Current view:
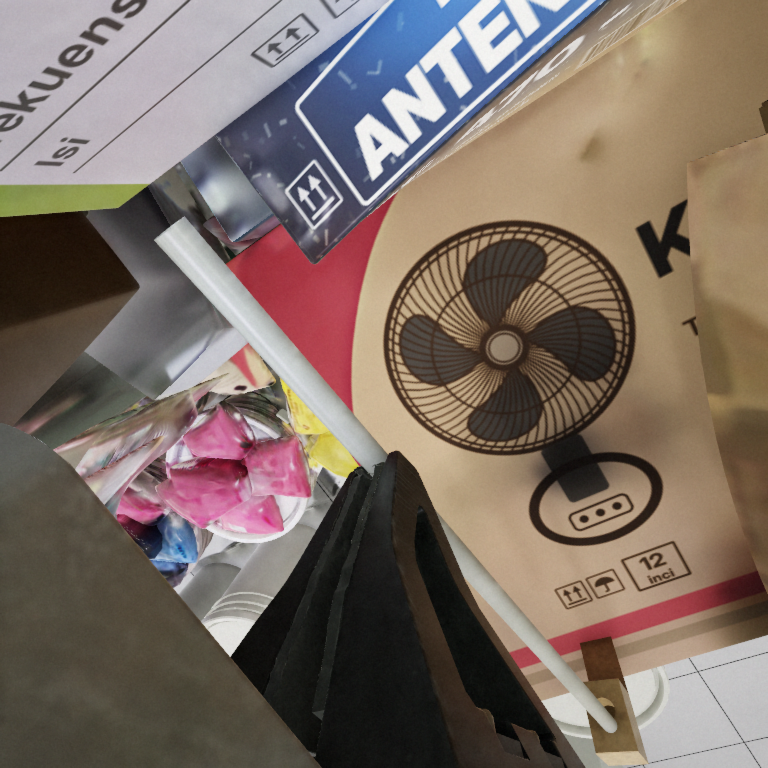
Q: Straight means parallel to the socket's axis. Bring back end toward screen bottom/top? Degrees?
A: Toward screen bottom, 3°
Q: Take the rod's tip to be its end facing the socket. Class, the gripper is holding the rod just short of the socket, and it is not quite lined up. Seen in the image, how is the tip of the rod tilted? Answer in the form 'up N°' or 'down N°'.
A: down 3°
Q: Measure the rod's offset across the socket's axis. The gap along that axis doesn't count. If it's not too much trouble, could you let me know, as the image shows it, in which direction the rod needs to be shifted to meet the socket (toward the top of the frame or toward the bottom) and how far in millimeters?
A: Toward the top of the frame, 6.9 mm
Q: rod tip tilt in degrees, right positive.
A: 2
